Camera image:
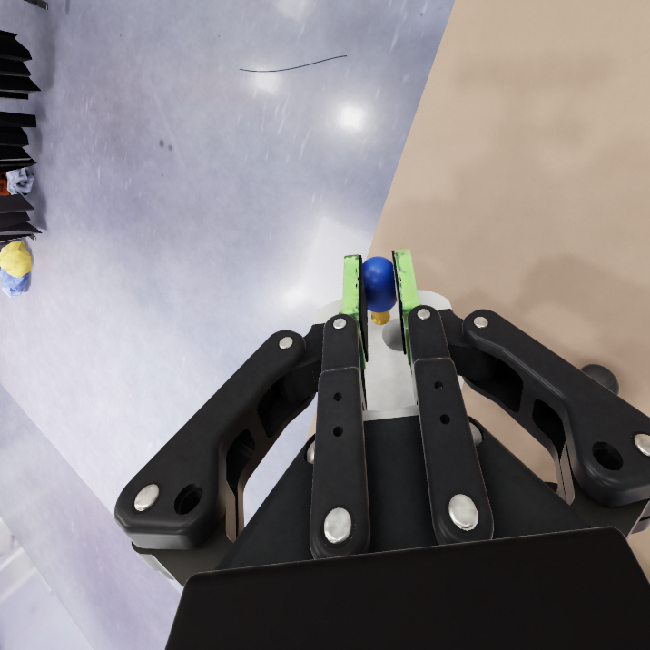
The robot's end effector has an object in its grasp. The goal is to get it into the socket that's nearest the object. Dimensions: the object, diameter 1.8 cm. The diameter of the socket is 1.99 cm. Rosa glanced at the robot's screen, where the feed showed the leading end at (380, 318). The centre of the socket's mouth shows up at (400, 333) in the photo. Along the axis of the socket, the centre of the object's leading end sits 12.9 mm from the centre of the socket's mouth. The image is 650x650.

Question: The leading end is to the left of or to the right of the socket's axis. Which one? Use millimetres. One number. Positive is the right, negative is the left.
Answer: -10.2

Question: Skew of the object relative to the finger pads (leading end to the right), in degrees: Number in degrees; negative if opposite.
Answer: -2
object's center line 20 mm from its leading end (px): (379, 295)
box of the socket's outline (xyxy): [382, 318, 418, 351]
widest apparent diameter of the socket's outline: 36 px
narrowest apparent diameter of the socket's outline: 33 px
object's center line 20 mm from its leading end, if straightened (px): (379, 295)
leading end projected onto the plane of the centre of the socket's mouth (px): (381, 332)
